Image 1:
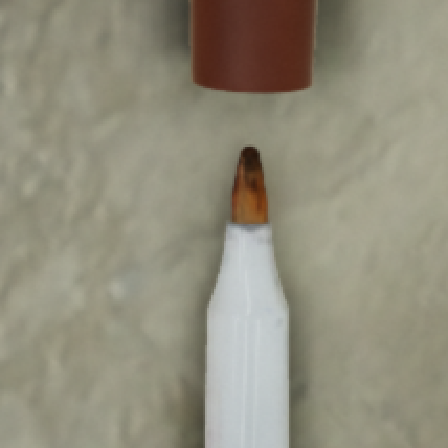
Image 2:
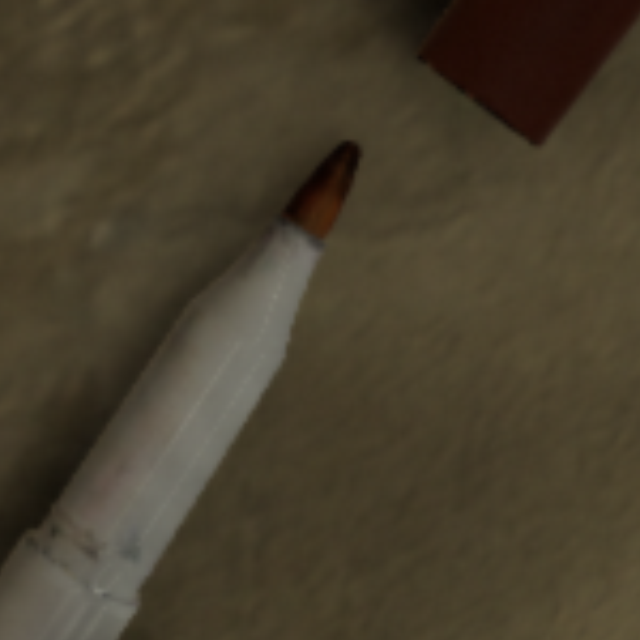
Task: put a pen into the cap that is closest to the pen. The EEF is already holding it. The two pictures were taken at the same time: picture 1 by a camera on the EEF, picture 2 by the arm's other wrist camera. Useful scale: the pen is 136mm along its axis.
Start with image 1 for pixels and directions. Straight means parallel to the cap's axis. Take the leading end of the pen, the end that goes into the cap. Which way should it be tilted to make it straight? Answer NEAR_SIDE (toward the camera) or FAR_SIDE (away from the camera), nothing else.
NEAR_SIDE
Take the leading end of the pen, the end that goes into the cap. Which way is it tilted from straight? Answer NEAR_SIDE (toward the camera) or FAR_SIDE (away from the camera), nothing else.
FAR_SIDE
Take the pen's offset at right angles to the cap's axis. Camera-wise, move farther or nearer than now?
Nearer
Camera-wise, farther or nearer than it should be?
Farther
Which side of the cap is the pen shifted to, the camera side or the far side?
The far side, 7.3 mm.
